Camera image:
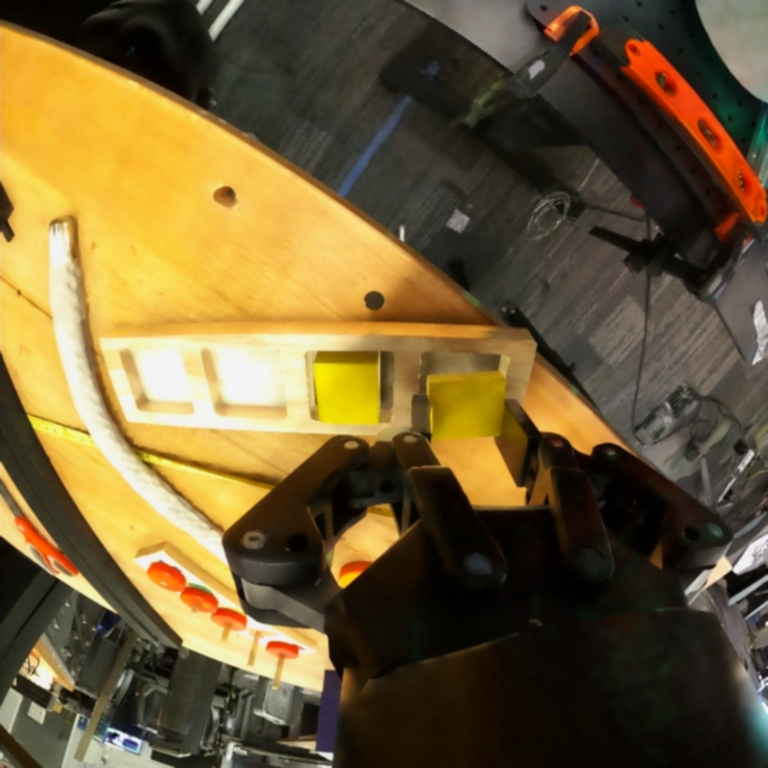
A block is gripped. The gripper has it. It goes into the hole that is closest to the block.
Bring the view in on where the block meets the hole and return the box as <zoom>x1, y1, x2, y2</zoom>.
<zoom>370, 310, 540, 480</zoom>
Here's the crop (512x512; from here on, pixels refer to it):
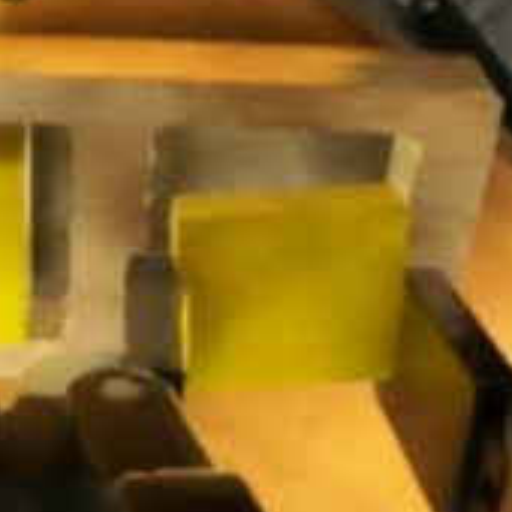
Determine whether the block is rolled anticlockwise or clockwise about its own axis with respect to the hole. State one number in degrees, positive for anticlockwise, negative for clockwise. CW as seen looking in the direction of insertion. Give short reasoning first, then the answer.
Across its leading end, its midline runs from (171, 281) to (389, 266)
Matched to the hole, that would run from (171, 270) to (388, 277)
So it's rolled about 6° anticlockwise
So: 6
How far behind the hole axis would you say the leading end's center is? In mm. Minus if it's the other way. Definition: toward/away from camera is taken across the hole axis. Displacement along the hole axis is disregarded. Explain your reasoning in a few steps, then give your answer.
Leading end at (281, 274), hole at (275, 242)
Gap along the axis ≈ 8.8 mm
Pushed straight in, it lands at (273, 241)
Its miss has a component of 1.6 px toward the viewer
Scale that way ≈ 5.53 px/mm
Offset = 1.6 / 5.53 = 0.3 mm
So: -0.3
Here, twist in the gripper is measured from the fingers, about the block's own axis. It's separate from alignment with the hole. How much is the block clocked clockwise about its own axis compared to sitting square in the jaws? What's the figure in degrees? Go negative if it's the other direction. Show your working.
Across its leading end, its midline runs from (171, 281) to (389, 266)
Square in the fingers, that would run from (171, 268) to (388, 278)
So it's rolled about 7° anticlockwise
So: -7
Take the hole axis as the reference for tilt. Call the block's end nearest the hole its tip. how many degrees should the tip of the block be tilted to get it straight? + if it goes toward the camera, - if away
+11°
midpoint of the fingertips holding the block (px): (279, 312)
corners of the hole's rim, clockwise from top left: (154, 123), (421, 134), (378, 346), (137, 342)
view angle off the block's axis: 24°
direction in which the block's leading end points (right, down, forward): [0.04, -0.34, 0.94]
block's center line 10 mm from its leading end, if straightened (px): (292, 314)
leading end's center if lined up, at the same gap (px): (283, 275)
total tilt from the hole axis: 12°
